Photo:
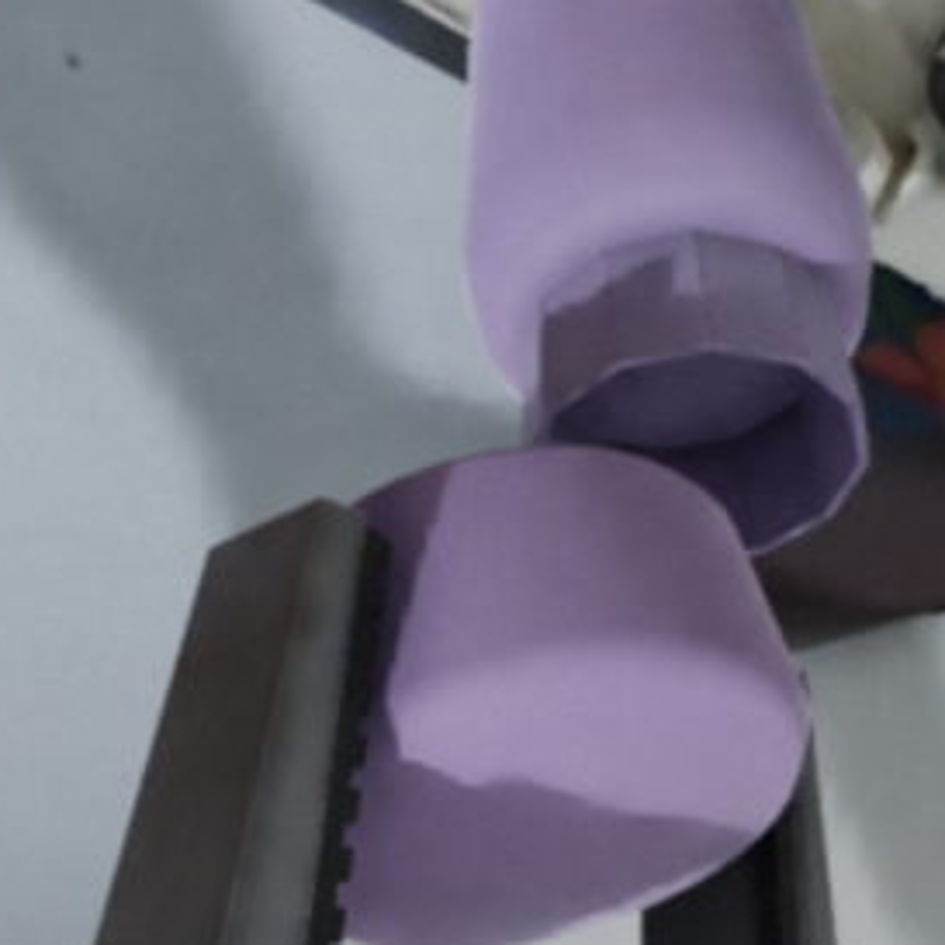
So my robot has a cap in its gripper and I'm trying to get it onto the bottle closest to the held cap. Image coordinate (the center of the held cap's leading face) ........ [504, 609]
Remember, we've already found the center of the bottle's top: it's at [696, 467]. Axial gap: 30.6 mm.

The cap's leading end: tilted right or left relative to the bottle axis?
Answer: left
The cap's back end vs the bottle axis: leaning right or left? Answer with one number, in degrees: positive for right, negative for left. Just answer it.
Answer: 11
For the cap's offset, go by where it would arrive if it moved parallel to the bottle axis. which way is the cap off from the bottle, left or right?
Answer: left
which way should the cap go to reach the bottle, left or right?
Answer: right
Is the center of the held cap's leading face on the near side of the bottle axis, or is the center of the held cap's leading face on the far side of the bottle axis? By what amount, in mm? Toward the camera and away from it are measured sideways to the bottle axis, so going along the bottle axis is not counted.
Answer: 15 mm to the near side
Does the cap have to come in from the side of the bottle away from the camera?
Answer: No
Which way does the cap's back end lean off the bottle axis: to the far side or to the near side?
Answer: near side
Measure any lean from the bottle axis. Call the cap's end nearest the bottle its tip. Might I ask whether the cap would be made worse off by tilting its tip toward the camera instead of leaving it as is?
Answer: No
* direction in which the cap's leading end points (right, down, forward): [-0.22, -0.64, 0.73]
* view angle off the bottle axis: 51 degrees
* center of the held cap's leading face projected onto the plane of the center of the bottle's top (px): [506, 411]
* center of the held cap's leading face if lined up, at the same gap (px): [725, 660]
